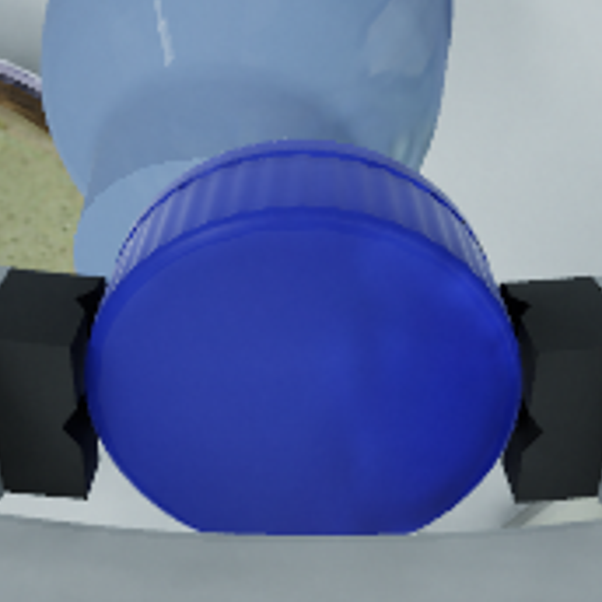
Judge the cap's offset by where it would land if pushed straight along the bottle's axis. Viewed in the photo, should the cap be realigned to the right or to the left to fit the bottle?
Left

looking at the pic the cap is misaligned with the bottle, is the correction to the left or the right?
to the left

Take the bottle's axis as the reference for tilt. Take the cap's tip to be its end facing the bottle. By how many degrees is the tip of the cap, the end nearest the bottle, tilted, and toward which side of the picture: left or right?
2° to the right

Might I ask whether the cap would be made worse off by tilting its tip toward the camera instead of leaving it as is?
No

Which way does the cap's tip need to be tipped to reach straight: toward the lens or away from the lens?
Toward the lens, by 17°.

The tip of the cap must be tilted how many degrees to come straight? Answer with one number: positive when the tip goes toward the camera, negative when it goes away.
+17°

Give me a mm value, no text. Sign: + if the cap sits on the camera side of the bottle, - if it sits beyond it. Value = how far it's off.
2.1

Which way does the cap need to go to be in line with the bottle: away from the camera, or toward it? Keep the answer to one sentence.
It needs to go away from the camera.
